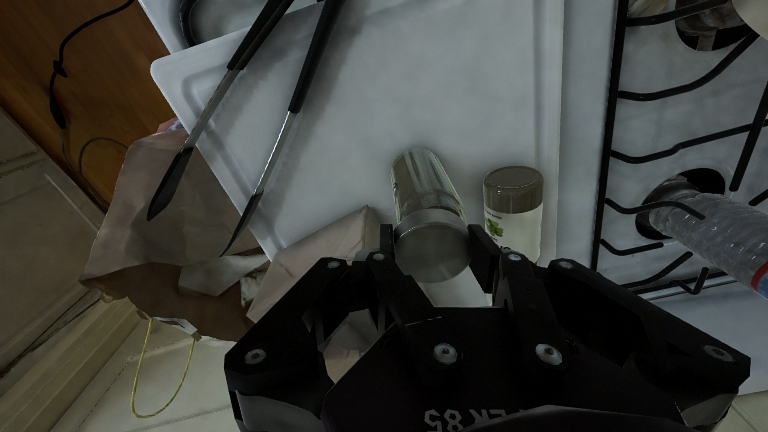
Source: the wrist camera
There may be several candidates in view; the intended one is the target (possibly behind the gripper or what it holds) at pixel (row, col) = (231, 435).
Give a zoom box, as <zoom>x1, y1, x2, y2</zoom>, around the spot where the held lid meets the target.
<zoom>360, 160, 510, 310</zoom>
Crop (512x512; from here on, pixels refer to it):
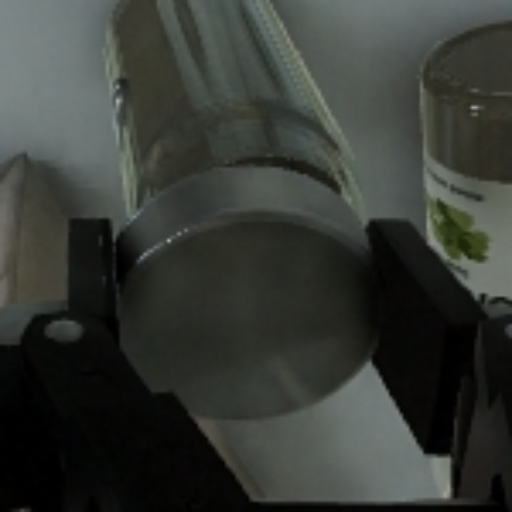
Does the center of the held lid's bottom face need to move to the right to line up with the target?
Yes
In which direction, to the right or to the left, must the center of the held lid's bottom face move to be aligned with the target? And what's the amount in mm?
Right, 5 mm
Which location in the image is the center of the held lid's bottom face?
(236, 276)
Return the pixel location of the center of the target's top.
(257, 244)
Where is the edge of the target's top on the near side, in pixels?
(229, 152)
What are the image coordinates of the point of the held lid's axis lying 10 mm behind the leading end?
(245, 315)
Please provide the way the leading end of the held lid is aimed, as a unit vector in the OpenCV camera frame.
[-0.02, -0.55, 0.84]
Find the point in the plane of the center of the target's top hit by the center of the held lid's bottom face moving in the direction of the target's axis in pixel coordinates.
(229, 251)
